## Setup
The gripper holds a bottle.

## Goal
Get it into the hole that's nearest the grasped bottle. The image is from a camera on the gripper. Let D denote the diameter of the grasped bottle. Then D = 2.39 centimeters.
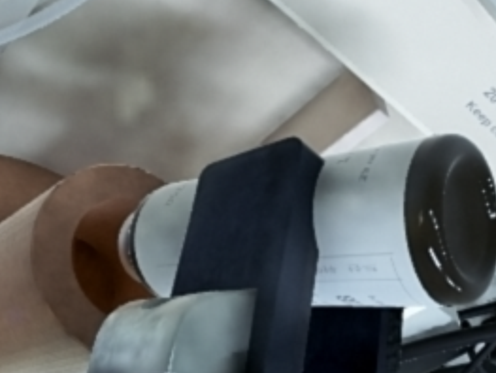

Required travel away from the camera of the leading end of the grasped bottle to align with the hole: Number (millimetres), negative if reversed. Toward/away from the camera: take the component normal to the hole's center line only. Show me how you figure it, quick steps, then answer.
Leading end at (151, 246), hole at (133, 259)
Gap along the axis ≈ 13.1 mm
Pushed straight in, it lands at (119, 259)
Its miss has a component of 12.5 px toward the camera
Scale that way ≈ 3.87 px/mm
Offset = 12.5 / 3.87 = 3.2 mm
Answer: 3.2
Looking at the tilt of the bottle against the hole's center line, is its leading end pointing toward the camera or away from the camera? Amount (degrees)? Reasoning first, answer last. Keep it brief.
If it were straight, the bottle would be seen about 35° from end-on
It's seen about 37° from end-on
Its tail end leans 37 - 35 = 2° away from the camera, so its leading end points toward the camera
Answer: toward, 2°
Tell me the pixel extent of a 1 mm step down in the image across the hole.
4.4
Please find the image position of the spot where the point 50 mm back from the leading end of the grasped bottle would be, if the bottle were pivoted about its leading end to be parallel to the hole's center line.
(326, 171)
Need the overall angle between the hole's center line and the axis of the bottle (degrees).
11°
